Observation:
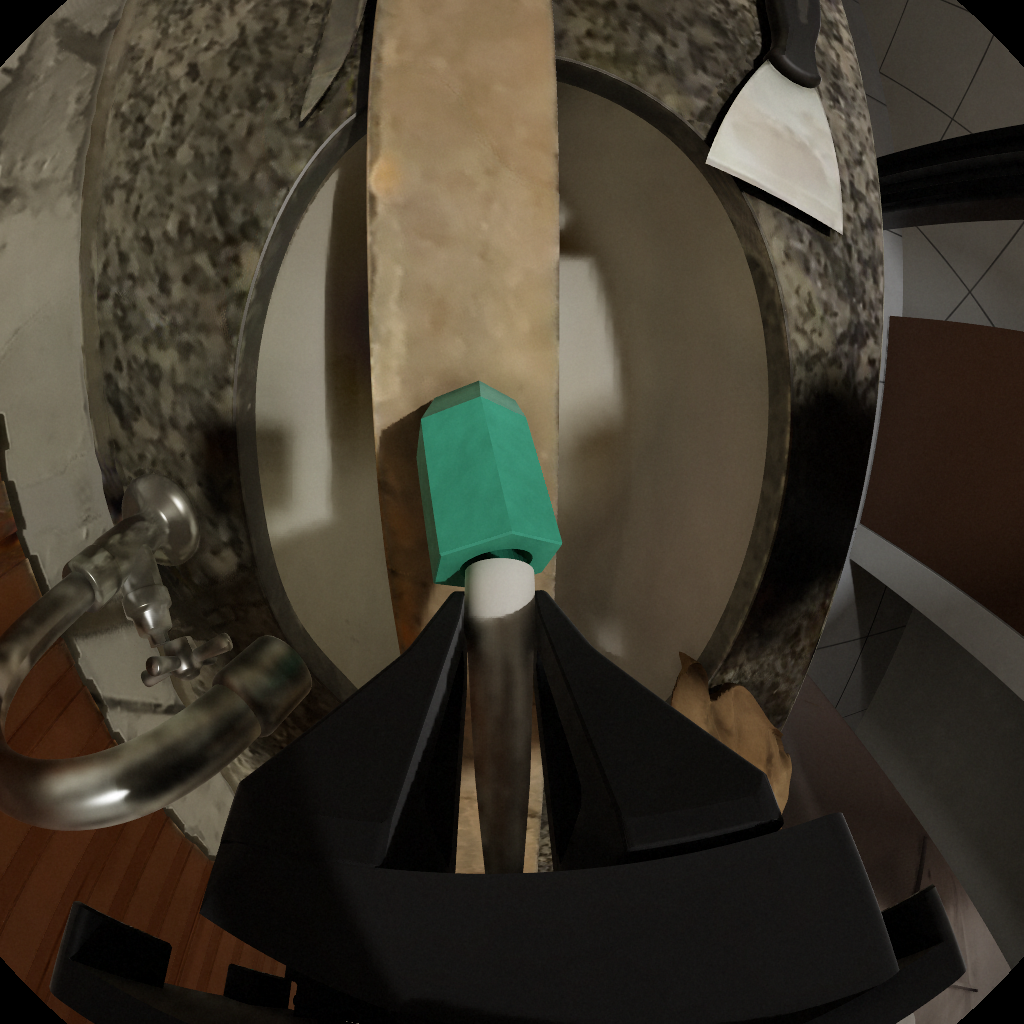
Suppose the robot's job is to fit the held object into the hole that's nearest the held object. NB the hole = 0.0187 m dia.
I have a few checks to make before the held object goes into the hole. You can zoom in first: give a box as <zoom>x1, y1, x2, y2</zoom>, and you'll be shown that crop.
<zoom>320, 450, 720, 850</zoom>
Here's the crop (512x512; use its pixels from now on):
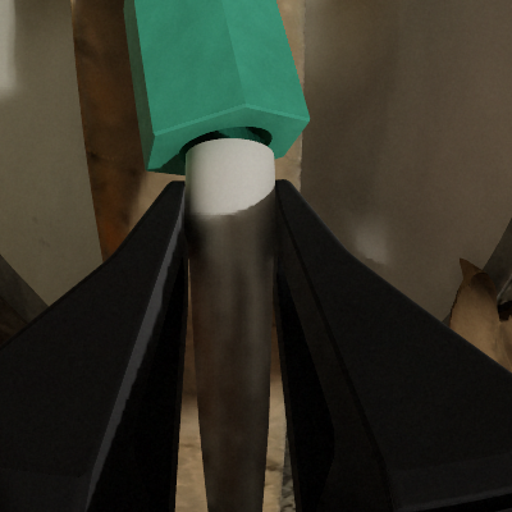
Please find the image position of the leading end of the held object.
[229, 157]
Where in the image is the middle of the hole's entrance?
[225, 147]
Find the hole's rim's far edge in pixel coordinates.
[229, 163]
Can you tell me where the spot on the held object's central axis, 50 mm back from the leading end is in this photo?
[234, 428]
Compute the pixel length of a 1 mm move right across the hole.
5.1
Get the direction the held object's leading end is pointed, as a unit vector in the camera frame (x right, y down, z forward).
[-0.02, -0.85, 0.53]
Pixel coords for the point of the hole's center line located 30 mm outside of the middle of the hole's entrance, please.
[258, 297]
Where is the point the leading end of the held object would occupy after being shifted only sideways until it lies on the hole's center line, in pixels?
[228, 162]
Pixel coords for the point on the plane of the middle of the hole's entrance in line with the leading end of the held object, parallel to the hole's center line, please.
[226, 143]
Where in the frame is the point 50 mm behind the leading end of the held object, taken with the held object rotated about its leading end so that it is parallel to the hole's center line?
[288, 421]
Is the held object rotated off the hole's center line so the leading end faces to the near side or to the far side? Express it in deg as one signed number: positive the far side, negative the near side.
4
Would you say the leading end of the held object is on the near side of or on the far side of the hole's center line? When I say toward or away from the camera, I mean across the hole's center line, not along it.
near side
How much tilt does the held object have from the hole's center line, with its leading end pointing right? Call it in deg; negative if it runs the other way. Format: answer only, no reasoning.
10
